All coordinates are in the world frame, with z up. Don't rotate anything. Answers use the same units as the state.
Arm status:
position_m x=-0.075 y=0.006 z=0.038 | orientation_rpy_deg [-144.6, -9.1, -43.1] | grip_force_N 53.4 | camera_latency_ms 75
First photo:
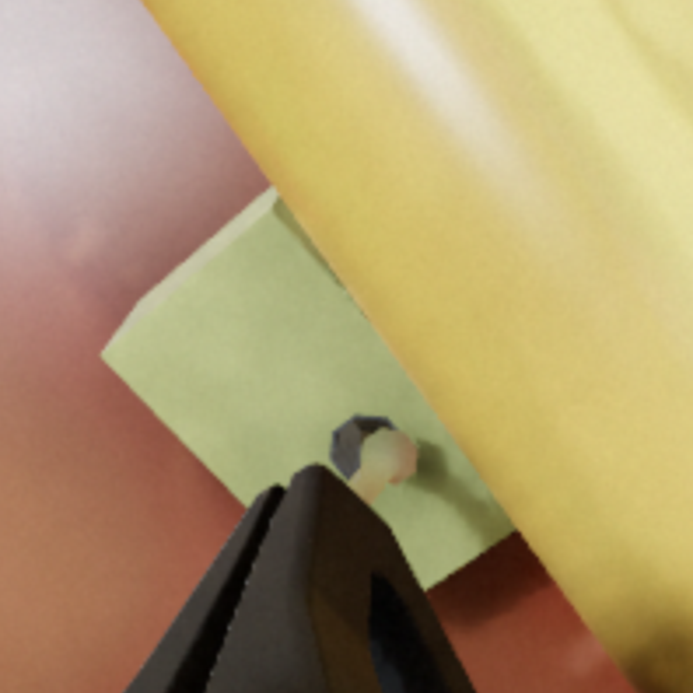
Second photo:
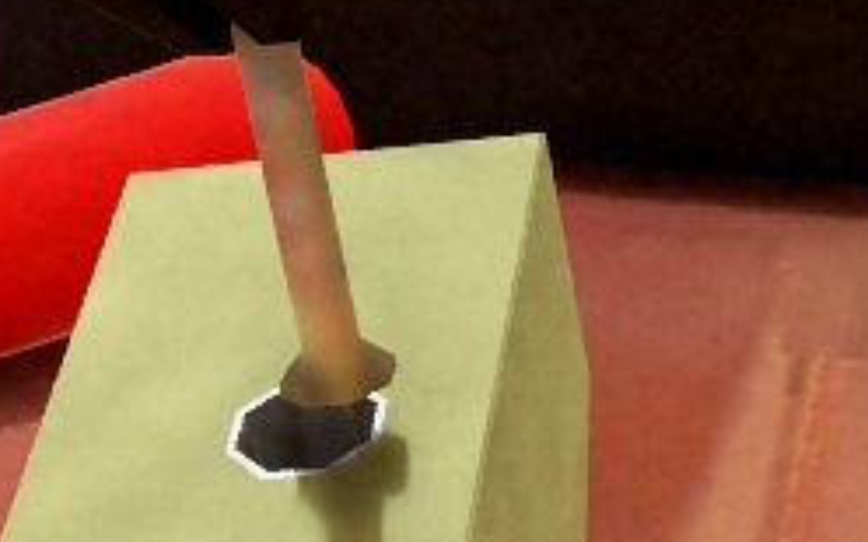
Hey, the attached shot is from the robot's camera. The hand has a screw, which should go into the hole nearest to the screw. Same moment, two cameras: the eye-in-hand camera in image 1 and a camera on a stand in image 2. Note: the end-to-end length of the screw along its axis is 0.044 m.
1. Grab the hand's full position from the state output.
x=-0.075 y=0.006 z=0.038
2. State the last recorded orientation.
[-144.6, -9.1, -43.1]
